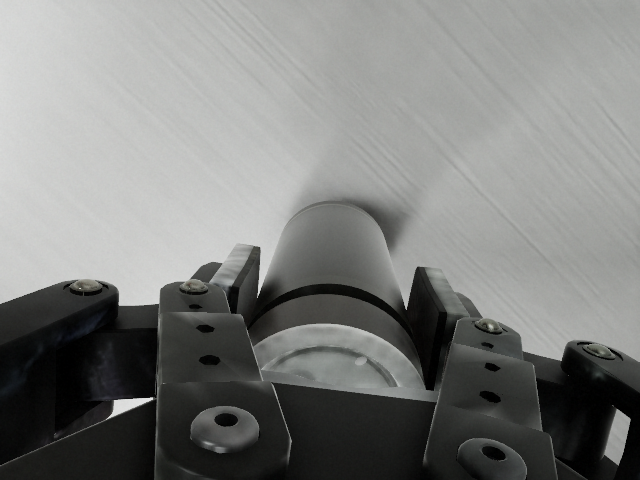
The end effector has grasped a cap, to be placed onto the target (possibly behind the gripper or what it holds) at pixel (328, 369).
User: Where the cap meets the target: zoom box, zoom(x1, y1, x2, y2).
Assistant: zoom(150, 100, 530, 480)
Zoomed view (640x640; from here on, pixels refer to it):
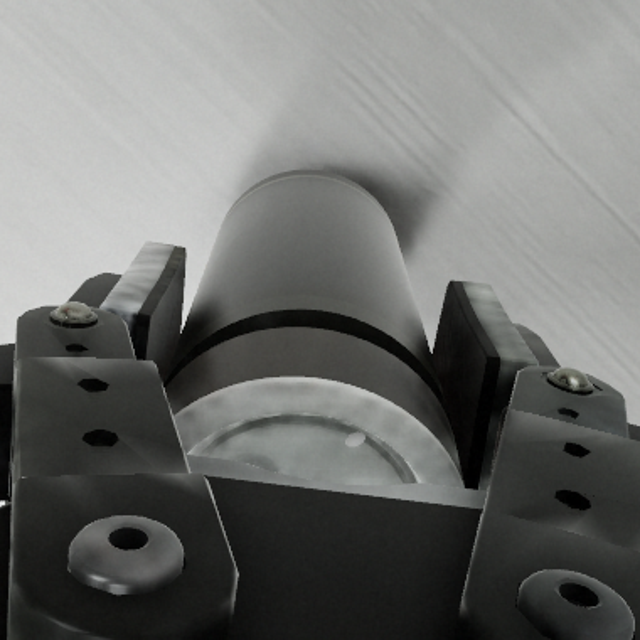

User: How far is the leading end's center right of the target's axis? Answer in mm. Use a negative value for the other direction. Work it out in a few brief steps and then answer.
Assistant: Leading end at (298, 468), target at (300, 453)
Gap along the axis ≈ 3.0 mm
Pushed straight on, it lands at (298, 457)
Its miss has a component of 1.7 px left
Scale that way ≈ 7.62 px/mm
Offset = 1.7 / 7.62 = 0.2 mm
Answer: -0.2

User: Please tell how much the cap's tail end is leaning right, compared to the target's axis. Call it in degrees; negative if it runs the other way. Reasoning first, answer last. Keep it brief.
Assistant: Leading end at (298, 468)
10 mm back along its center line: (296, 517)
If it were straight, that would be at (297, 510)
The difference has a component of 1.1 px left
At about 8.46 px/mm, that's 1.1 / 8.46 = 0.1 mm
Its tail end leans asin(0.1 / 10) = 1° that way, so its leading end points right
Answer: -1

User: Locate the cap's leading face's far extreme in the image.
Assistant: (295, 594)
